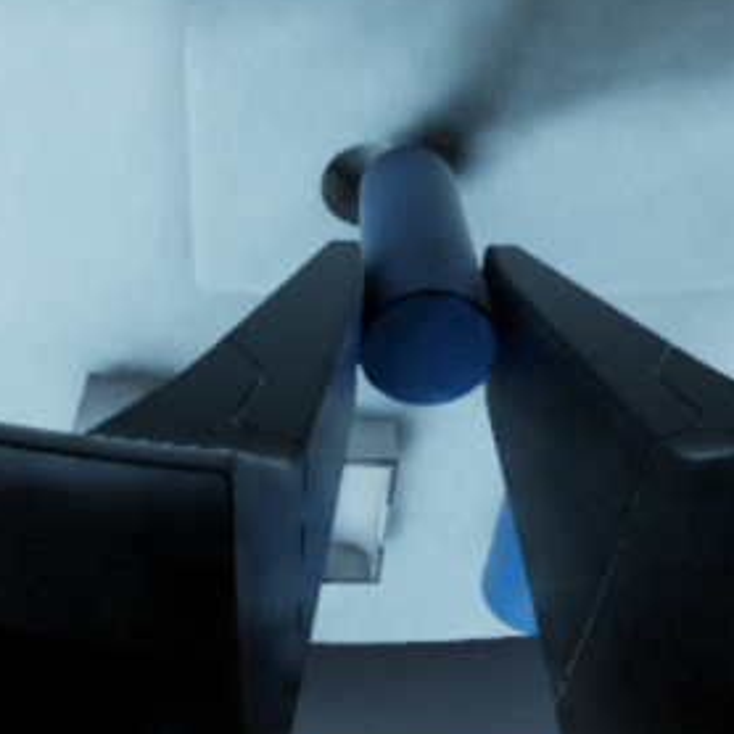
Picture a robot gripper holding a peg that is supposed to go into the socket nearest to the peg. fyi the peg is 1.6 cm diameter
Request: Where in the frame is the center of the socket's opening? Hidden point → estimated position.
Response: (371, 186)
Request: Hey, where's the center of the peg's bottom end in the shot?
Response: (407, 190)
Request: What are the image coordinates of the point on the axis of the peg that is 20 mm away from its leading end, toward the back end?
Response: (414, 242)
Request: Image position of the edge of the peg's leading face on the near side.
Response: (402, 144)
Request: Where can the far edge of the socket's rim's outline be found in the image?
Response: (376, 226)
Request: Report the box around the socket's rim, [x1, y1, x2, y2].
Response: [321, 143, 420, 227]
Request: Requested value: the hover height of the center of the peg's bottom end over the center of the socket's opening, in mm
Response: 3.5
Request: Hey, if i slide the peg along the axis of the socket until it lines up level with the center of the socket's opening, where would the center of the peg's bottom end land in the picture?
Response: (406, 179)
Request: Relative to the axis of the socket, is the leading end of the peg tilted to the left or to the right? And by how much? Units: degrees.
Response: 1.1 deg right
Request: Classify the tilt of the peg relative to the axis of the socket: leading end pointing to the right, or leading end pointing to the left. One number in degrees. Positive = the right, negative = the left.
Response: 1.1
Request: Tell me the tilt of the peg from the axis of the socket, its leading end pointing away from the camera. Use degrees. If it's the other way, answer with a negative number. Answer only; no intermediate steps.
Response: 10.5
